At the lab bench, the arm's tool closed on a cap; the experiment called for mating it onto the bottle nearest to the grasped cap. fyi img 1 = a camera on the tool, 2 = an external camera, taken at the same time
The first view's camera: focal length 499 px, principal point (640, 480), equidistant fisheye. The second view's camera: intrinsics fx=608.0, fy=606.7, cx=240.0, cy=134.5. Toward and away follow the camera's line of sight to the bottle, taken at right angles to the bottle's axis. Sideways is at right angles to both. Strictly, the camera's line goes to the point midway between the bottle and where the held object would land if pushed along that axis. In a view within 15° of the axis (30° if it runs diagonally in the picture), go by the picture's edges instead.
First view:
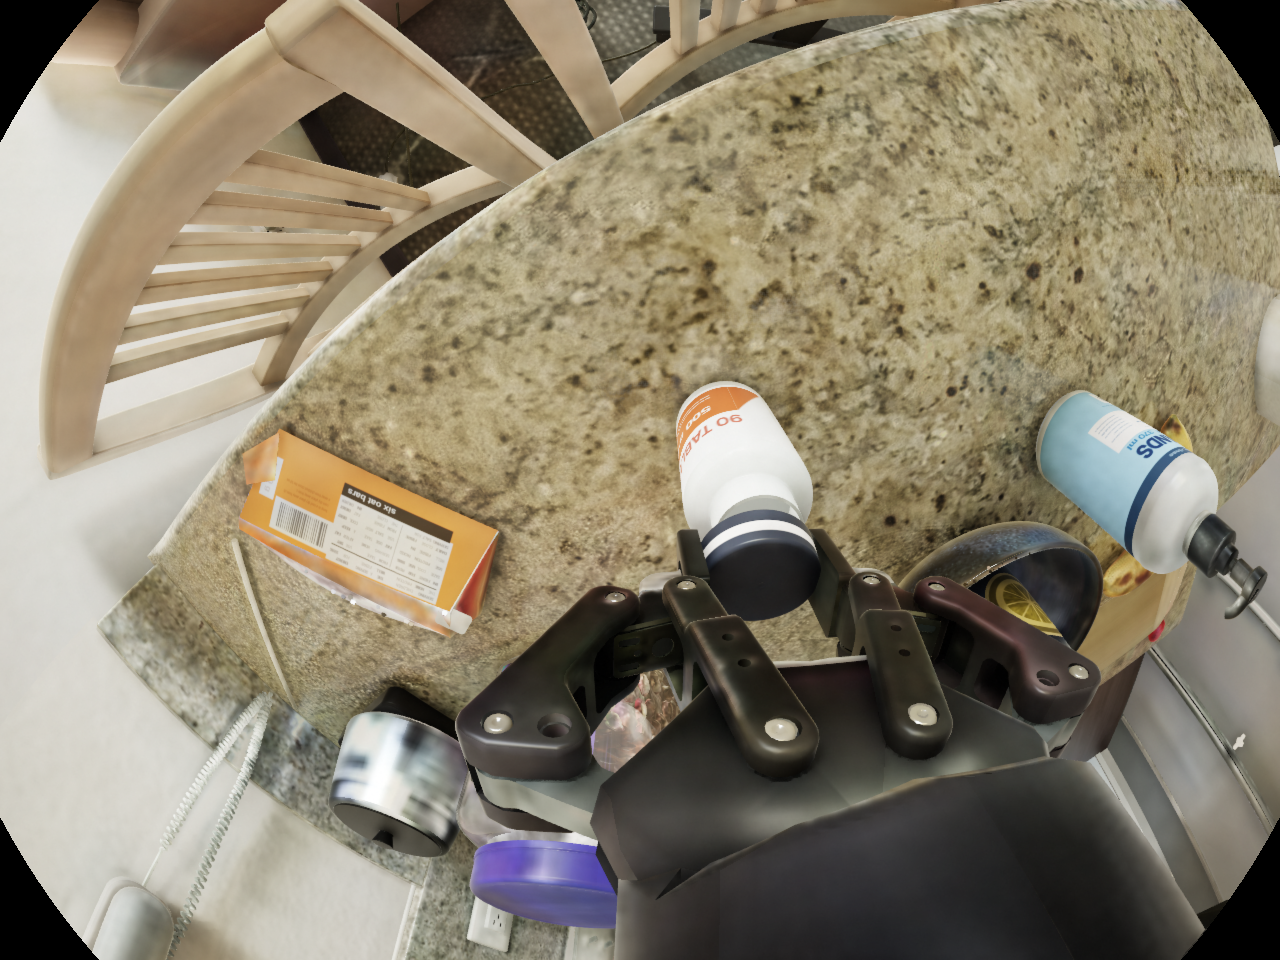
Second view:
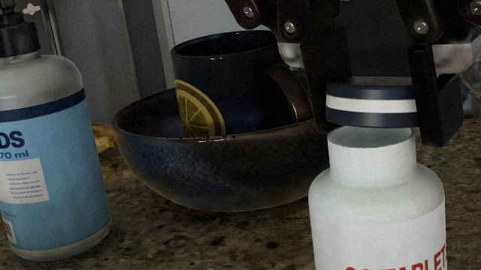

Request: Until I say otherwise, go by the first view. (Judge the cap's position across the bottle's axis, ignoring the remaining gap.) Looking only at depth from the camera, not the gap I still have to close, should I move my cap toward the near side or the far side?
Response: Toward the near side.

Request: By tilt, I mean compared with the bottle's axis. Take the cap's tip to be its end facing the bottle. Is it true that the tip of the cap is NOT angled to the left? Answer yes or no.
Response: yes

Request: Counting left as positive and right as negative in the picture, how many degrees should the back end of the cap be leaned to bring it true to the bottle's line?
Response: -4°

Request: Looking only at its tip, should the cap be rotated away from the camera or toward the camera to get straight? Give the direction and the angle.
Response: Away from the camera, 9°

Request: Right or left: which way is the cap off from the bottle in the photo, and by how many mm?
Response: Left, 3.2 mm

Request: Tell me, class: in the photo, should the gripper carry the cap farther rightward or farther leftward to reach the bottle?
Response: It should carry it farther rightward.
